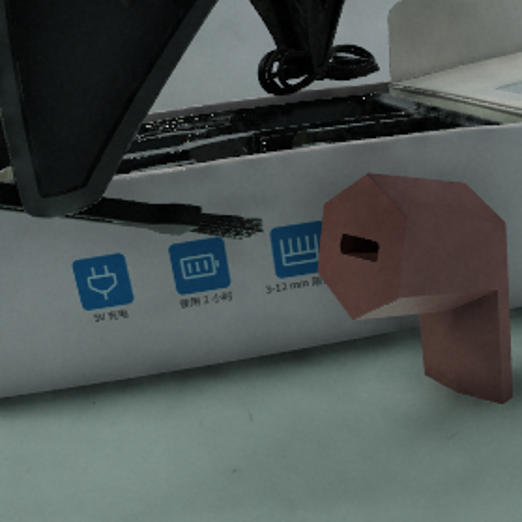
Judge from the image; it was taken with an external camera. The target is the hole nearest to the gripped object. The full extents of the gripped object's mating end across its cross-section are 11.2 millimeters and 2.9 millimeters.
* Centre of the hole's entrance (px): x=358, y=247
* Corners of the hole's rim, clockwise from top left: x=341, y=233, x=379, y=241, x=377, y=263, x=339, y=253
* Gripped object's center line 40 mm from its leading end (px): x=39, y=201
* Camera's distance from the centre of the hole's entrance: 14.5 cm
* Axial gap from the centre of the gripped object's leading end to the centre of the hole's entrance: 27.9 mm
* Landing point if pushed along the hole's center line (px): x=367, y=231
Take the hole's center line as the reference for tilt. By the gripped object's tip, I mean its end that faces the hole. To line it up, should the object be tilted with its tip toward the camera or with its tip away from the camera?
Tilt it 10° with its tip away from the camera.
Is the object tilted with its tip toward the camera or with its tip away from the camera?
It's tilted 10° with its tip toward the camera.
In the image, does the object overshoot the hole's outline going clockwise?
No.
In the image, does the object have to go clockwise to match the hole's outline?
Yes.
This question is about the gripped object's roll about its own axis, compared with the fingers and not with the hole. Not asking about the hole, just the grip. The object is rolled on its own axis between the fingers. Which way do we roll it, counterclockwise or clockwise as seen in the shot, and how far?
Clockwise, 15°
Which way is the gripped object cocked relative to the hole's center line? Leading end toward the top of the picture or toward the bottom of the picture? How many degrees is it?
Down, 6 degrees
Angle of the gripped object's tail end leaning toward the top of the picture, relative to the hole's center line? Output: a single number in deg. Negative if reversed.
+6
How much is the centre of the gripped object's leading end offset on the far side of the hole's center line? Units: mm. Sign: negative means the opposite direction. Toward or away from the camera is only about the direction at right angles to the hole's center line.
-2.9
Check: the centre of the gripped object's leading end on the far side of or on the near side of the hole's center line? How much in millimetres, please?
Near side, 2.9 mm
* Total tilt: 11 degrees
